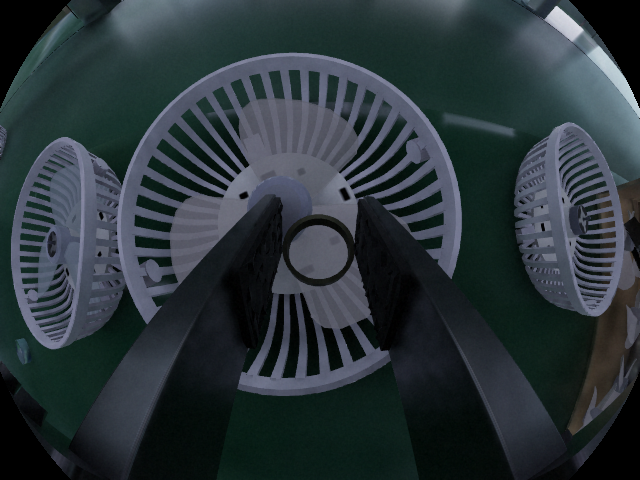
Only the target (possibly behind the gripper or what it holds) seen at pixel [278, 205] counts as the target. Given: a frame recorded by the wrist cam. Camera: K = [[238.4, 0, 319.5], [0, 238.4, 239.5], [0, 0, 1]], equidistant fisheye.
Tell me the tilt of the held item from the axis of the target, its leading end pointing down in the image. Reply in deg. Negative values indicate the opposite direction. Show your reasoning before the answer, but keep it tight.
Leading end at (318, 252)
10 mm back along its center line: (318, 245)
If it were straight, that would be at (318, 251)
The difference has a component of 6.1 px up in the image
At about 2.64 px/mm, that's 6.1 / 2.64 = 2.3 mm
Its top leans asin(2.3 / 10) = 13° that way, so its leading end points down in the image
So: +13
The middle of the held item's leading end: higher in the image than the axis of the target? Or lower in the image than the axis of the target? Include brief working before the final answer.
Leading end at (318, 252), target at (278, 205)
Gap along the axis ≈ 3.9 mm
Pushed straight on, it lands at (318, 252)
Its miss has a component of 47.3 px down in the image
Scale that way ≈ 2.26 px/mm
Offset = 47.3 / 2.26 = 20.9 mm
So: lower
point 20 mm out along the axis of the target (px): (270, 193)
